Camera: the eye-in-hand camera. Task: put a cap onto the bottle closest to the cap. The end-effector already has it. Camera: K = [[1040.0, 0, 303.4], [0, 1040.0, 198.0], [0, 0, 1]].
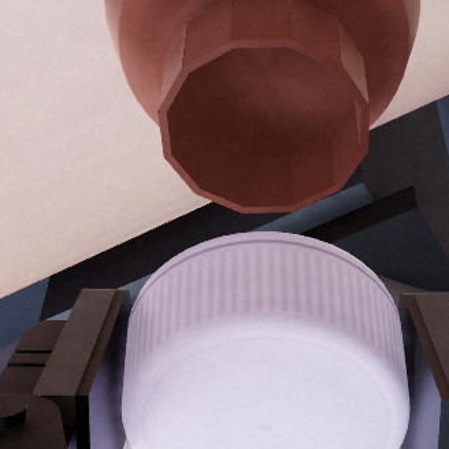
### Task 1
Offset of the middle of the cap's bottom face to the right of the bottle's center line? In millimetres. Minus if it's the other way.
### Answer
0.3
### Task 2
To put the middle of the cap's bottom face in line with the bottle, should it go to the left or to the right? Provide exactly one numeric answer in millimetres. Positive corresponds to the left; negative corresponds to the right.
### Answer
0.3
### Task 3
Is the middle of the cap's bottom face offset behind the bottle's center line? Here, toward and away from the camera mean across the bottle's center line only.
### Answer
Yes
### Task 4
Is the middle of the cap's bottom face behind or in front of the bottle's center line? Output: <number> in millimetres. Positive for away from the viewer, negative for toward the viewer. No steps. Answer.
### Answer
16.7
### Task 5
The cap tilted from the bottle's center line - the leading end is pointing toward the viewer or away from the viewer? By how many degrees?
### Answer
Away, 2.0°
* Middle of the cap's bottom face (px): (265,333)
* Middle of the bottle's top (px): (264,131)
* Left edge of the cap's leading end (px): (129,332)
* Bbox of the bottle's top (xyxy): [158, 38, 369, 213]
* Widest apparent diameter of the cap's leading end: 269 px
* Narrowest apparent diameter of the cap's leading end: 197 px
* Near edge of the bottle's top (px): (265,37)
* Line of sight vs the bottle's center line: 34.3°
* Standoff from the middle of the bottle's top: 30.5 mm
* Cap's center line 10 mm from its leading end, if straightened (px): (264,382)
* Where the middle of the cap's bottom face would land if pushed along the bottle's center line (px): (265,209)
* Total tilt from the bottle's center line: 2.0°
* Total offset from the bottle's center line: 16.7 mm
